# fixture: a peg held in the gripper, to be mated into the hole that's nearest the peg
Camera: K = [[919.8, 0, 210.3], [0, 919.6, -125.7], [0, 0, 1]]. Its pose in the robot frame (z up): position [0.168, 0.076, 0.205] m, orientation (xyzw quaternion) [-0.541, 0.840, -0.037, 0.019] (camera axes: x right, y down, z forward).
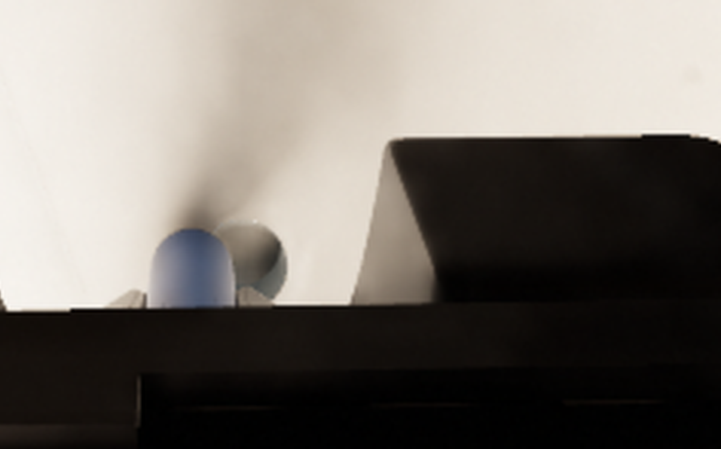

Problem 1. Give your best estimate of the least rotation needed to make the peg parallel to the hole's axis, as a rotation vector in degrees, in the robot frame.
[0, 1, 0]
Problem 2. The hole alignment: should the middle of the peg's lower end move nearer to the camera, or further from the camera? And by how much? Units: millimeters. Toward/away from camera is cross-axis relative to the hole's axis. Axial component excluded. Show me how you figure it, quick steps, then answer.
Leading end at [191, 269], hole at [243, 265]
Gap along the axis ≈ 2.2 mm
Pushed straight in, it lands at [191, 265]
Its miss has a component of 2.7 px nearer to the camera
Scale that way ≈ 5.29 px/mm
Offset = 2.7 / 5.29 = 0.5 mm
So: Further, 0.5 mm
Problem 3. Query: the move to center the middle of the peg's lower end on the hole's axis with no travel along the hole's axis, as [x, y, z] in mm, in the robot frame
[-4.2, -9.1, 0.0]
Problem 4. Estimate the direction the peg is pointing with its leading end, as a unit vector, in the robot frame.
[0.02, 0.00, -1.00]
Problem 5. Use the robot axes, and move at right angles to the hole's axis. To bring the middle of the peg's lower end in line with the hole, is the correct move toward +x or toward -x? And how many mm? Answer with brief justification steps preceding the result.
Move to the right ≈ 10.0 mm, along [-0.37, -0.93, 0.00]
Move further from the camera ≈ 0.5 mm, along [-0.93, 0.37, 0.00]
x: 10.0 × -0.37 + 0.5 × -0.93 = -4.2 mm
So: -x, 4.2 mm
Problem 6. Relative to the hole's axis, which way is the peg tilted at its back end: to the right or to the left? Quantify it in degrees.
0°
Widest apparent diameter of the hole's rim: 91 px
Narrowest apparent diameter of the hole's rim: 88 px
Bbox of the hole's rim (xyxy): [199, 220, 287, 311]
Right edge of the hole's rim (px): [287, 263]
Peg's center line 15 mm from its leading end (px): [191, 300]
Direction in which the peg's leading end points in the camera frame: [-0.02, 0.07, 1.00]
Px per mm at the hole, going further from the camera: 5.3
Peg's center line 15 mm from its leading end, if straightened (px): [190, 298]
